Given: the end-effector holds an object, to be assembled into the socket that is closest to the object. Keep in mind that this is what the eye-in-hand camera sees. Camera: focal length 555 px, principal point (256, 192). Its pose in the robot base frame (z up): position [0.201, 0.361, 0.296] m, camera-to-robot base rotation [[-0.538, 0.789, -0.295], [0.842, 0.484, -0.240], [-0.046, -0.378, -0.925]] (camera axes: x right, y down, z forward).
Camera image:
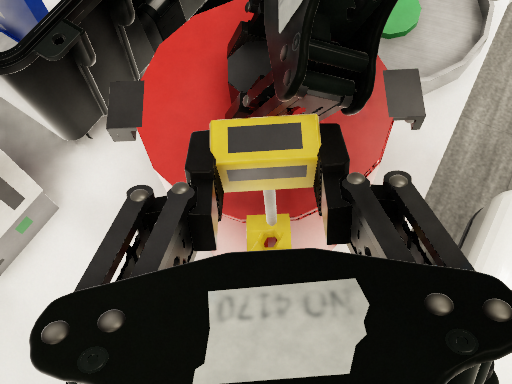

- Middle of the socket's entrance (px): (268, 239)
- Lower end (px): (272, 224)
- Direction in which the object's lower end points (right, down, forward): [0.05, 0.37, 0.93]
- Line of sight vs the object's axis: 19°
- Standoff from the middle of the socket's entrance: 8.5 mm
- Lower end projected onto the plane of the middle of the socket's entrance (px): (272, 231)
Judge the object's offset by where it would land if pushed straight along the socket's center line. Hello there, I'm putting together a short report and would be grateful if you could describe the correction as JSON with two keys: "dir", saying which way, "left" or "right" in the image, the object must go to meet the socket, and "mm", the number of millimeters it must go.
{"dir": "left", "mm": 1.8}
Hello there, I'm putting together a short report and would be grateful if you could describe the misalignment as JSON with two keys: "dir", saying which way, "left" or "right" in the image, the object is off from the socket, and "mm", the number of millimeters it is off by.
{"dir": "right", "mm": 1.8}
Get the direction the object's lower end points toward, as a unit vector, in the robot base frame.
[-0.01, 0.01, -1.00]
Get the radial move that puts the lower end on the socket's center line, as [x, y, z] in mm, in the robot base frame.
[3.7, 0.5, 0.0]
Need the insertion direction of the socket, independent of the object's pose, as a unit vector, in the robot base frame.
[0.00, 0.00, -1.00]
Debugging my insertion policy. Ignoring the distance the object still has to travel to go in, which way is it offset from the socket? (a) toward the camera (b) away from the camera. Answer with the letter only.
b
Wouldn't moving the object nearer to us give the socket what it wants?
Yes
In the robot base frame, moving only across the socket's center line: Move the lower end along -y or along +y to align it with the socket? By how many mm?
+y, 0.5 mm
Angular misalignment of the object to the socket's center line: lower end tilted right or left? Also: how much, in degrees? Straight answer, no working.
0°
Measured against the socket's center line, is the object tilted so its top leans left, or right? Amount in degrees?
0°
